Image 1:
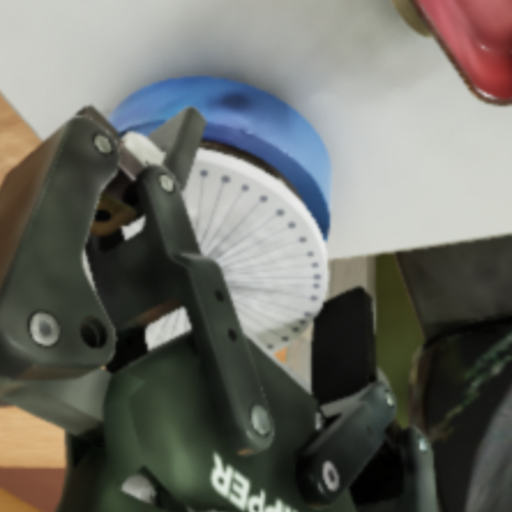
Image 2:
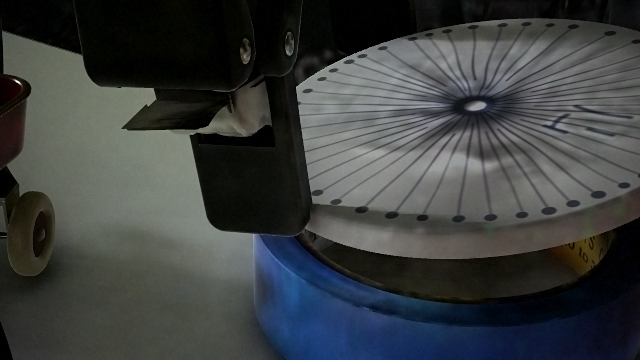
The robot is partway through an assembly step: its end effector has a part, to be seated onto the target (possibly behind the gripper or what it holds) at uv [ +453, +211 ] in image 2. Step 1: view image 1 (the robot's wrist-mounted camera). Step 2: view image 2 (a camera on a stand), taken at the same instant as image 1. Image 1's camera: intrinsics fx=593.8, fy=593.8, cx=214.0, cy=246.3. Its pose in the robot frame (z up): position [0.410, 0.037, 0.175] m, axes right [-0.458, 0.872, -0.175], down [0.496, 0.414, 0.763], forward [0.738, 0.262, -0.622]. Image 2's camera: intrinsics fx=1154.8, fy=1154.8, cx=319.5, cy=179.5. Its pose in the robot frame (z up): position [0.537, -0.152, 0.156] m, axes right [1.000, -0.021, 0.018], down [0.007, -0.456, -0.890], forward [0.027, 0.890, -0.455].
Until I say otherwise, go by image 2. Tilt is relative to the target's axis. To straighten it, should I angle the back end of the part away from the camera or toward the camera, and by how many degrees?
Away from the camera, 4 degrees
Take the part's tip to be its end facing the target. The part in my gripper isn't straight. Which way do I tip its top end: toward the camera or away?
Away from the camera.
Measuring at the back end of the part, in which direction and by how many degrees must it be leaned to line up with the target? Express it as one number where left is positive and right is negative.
-10°
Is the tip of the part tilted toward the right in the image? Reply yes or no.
yes
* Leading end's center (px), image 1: (186, 265)
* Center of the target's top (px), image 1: (203, 218)
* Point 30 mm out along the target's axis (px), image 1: (187, 280)
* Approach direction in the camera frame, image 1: [0.18, -0.76, 0.62]
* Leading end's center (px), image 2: (483, 136)
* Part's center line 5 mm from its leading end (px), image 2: (481, 117)
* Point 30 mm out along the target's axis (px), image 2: (463, 95)
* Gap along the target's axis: 19.7 mm
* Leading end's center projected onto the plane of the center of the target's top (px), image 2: (476, 211)
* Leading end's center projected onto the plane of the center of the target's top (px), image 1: (196, 226)
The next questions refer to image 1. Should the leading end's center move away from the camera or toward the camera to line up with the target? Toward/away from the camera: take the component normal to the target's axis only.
Toward
